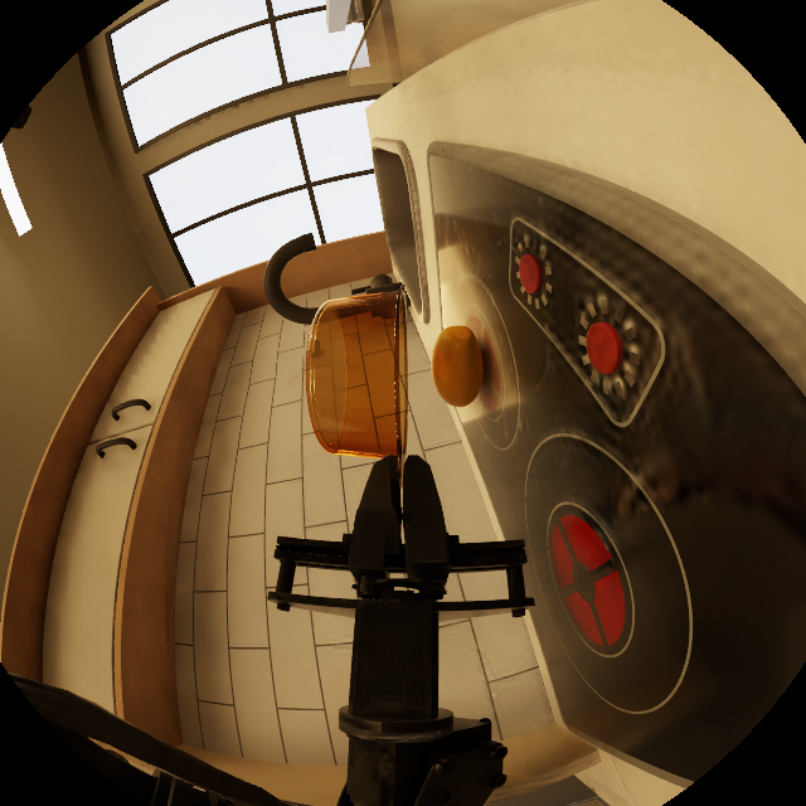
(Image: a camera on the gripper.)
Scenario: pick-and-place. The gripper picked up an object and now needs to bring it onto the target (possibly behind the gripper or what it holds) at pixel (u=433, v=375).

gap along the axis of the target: 14 mm

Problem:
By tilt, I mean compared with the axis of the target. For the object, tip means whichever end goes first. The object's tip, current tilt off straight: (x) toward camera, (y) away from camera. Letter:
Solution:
x
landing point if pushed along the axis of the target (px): (432, 369)
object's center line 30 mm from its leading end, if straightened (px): (345, 389)

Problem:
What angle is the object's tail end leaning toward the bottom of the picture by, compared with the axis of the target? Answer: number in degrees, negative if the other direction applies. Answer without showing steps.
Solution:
-12.2

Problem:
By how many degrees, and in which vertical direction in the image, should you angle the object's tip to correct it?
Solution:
12.2° up
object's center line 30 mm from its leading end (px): (345, 376)

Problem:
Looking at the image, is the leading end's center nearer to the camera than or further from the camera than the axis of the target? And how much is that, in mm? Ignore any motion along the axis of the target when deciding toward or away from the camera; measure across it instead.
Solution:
Can't tell exactly from this view: probably between 7 mm nearer and 11 mm further. A closer look or another angle would help.
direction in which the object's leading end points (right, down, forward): [1.00, -0.01, -0.05]
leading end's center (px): (404, 375)
